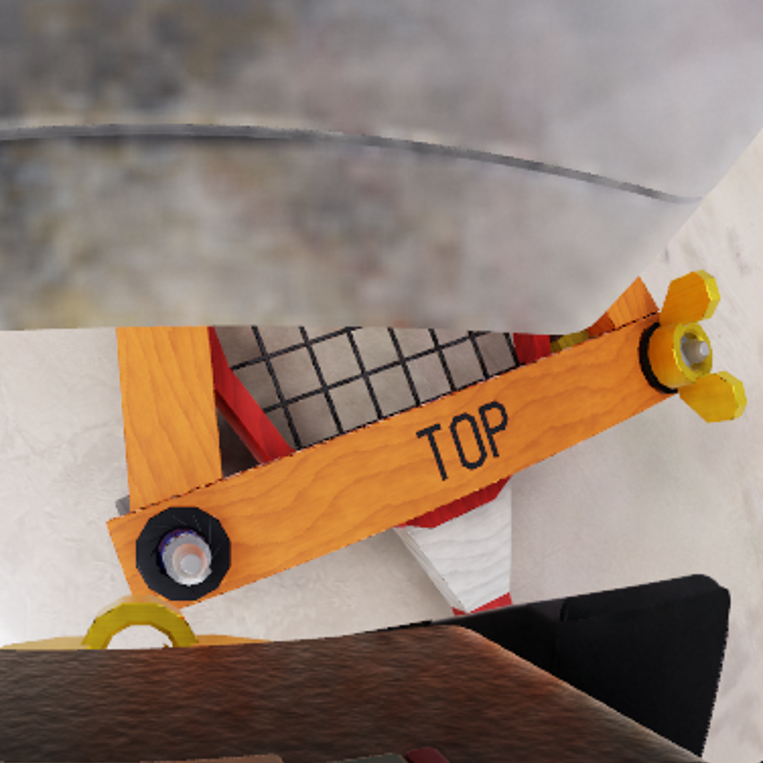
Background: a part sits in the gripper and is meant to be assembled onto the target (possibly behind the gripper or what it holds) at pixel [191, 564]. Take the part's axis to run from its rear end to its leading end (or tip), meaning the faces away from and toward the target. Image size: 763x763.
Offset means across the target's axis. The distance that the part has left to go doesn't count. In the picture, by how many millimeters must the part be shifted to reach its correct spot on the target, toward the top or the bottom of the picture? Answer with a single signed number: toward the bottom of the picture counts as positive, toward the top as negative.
-14.8 mm
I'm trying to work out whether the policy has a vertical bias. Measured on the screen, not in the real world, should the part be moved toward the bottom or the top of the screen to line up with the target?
Top
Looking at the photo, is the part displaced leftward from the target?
Yes
